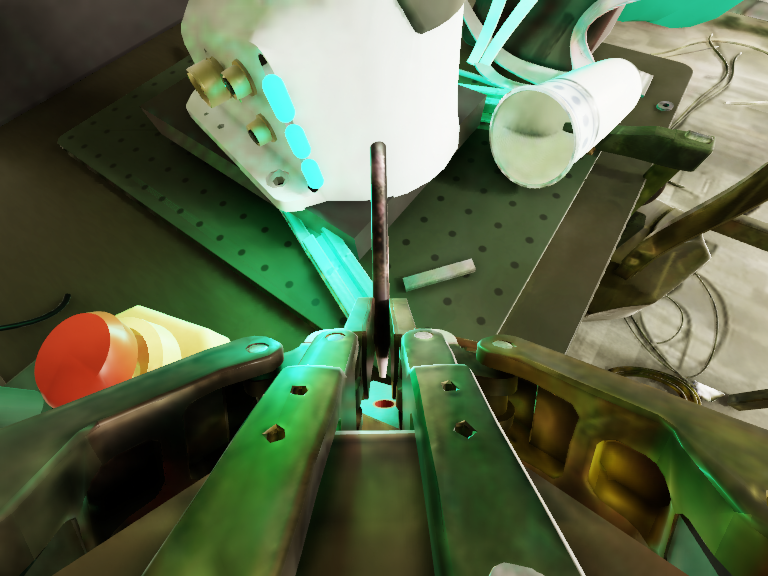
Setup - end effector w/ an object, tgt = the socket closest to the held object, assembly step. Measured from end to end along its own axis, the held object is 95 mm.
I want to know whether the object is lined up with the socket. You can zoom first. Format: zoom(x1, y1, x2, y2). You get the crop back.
zoom(320, 270, 470, 420)
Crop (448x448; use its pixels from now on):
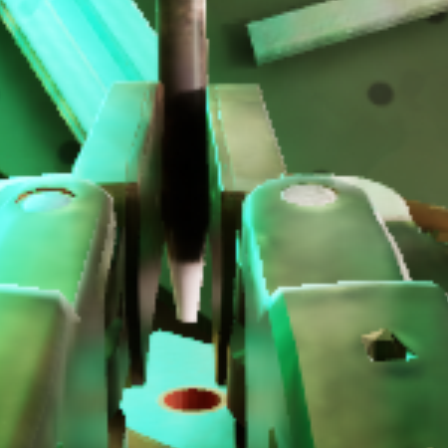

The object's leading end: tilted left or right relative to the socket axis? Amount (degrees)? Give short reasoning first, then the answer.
Leading end at [187, 321]
30 mm back along its center line: [182, 100]
If it were straight, that would be at [170, 101]
The difference has a component of 12.4 px right
At about 7.35 px/mm, that's 12.4 / 7.35 = 1.7 mm
Its back end leans asin(1.7 / 30) = 3° that way, so its leading end points left
Final answer: left, 3°
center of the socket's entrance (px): [192, 399]
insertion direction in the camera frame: [0.08, 1.00, 0.01]
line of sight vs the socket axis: 69°
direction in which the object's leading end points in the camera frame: [0.02, 1.00, -0.01]
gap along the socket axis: 10.8 mm
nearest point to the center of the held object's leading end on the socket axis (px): [186, 320]
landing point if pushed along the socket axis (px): [193, 400]
